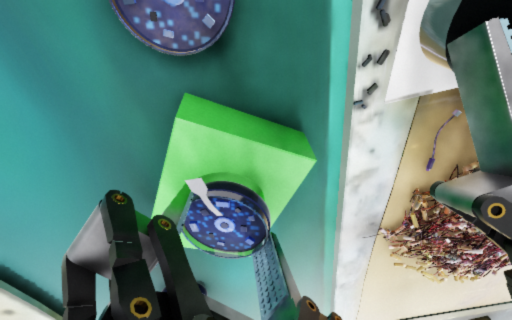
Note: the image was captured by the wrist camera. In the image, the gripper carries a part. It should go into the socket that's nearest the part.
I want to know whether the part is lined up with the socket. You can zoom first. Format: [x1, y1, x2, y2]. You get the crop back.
[100, 110, 300, 310]
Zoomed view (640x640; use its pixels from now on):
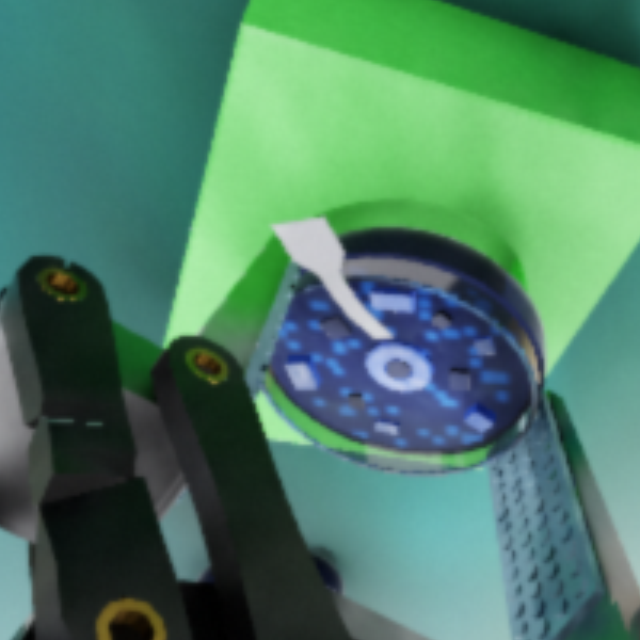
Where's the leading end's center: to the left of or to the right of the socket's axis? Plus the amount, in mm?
4.7 mm right
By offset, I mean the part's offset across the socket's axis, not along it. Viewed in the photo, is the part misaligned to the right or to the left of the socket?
Right
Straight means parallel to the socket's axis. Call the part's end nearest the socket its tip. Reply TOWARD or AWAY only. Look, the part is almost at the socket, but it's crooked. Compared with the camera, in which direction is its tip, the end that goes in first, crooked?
AWAY
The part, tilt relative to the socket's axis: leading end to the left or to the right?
right
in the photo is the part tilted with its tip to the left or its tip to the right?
right
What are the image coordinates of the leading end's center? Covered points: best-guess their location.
(413, 320)
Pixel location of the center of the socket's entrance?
(394, 301)
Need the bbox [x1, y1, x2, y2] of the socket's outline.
[256, 199, 526, 384]
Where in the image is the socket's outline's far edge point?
(393, 384)
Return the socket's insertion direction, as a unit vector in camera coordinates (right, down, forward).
[-0.09, -0.61, 0.79]
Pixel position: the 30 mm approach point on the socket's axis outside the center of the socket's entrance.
(391, 403)
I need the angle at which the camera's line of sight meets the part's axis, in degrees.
47
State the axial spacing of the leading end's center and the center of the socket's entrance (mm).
7.9
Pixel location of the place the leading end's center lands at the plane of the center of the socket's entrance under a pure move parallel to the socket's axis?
(413, 296)
